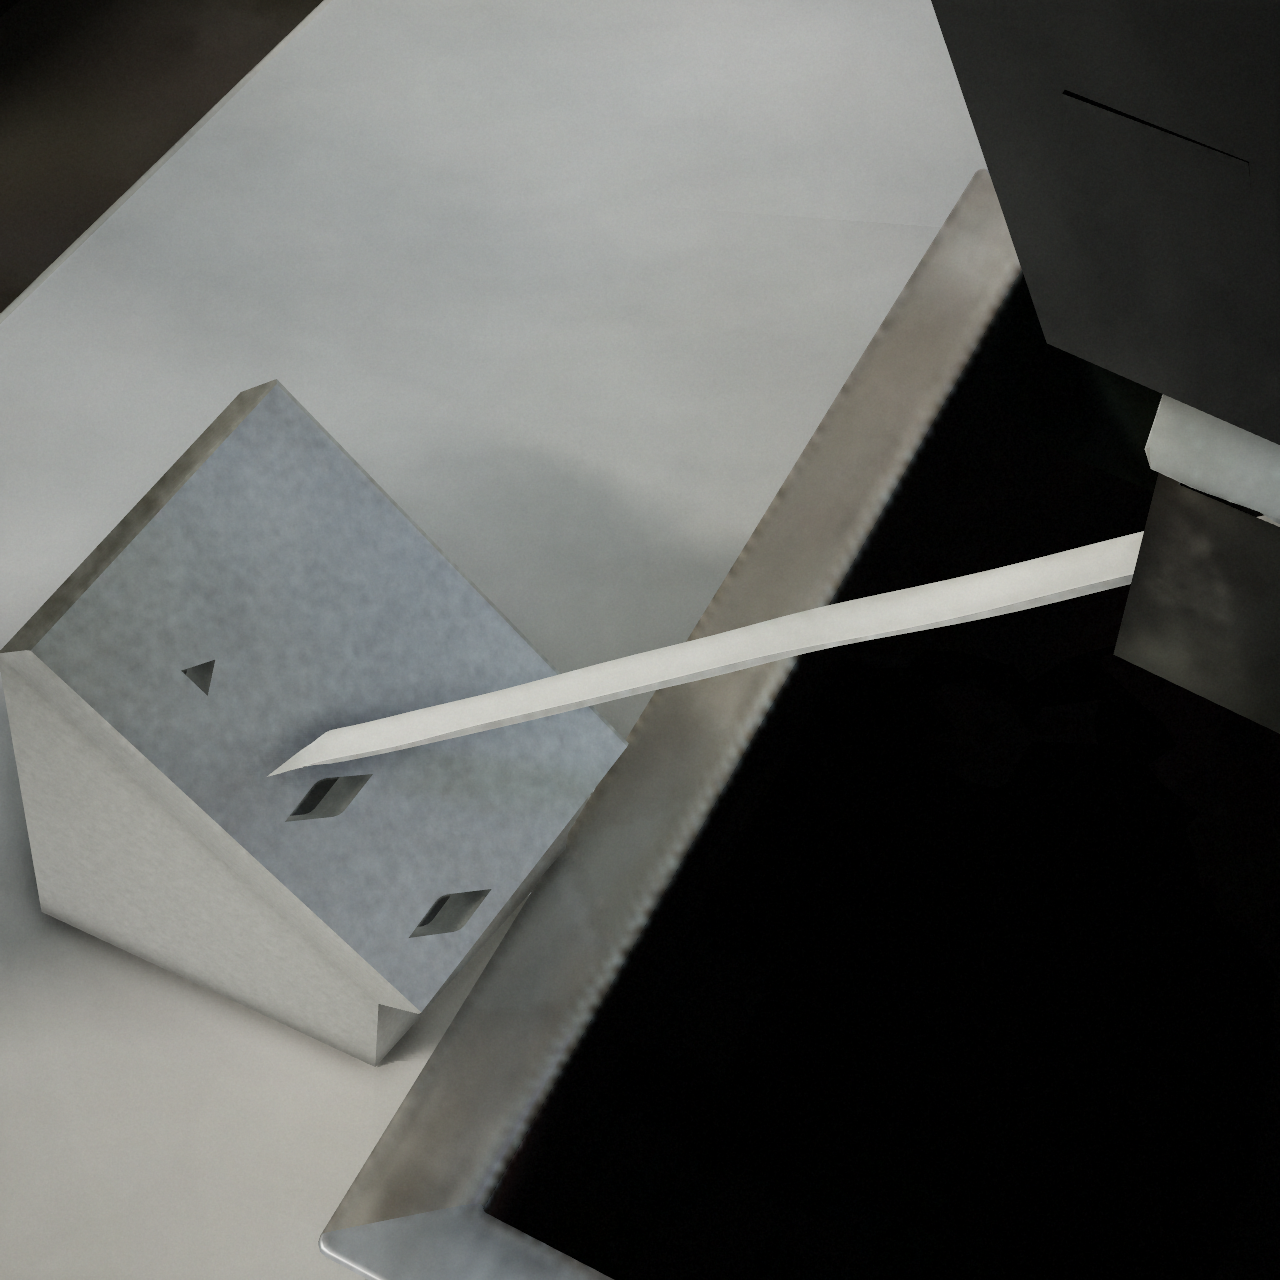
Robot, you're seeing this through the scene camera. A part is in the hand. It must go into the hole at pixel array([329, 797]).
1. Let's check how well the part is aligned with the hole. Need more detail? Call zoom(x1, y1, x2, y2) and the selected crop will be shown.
zoom(130, 560, 530, 960)
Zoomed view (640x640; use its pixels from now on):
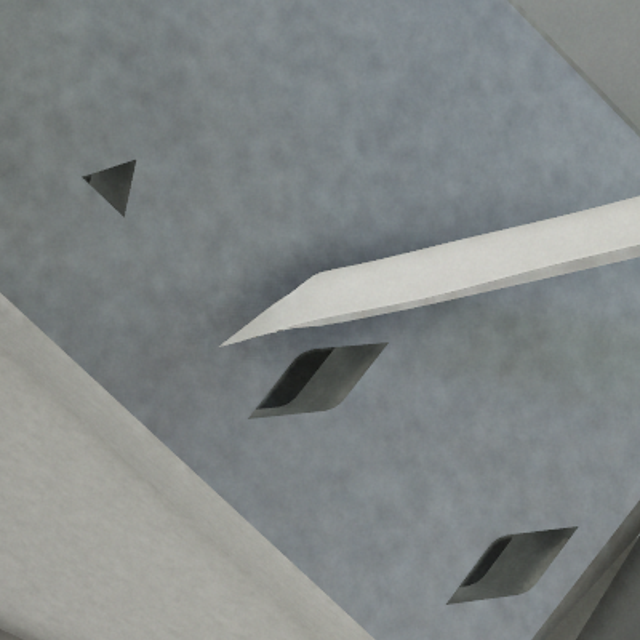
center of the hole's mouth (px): [319, 380]
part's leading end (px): [271, 308]
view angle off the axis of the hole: 22.6°
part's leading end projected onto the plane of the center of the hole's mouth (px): [241, 308]
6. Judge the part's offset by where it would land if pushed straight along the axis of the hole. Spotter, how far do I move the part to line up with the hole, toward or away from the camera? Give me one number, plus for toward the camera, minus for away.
-7.6 mm
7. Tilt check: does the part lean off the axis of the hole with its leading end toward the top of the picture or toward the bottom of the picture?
down
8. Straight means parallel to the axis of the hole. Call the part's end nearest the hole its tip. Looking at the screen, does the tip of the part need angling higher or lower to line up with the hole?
Higher
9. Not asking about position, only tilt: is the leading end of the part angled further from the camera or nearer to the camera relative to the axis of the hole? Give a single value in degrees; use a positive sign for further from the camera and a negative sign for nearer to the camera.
-11.1
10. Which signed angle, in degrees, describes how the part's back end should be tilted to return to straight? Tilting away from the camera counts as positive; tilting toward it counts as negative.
-11.1°
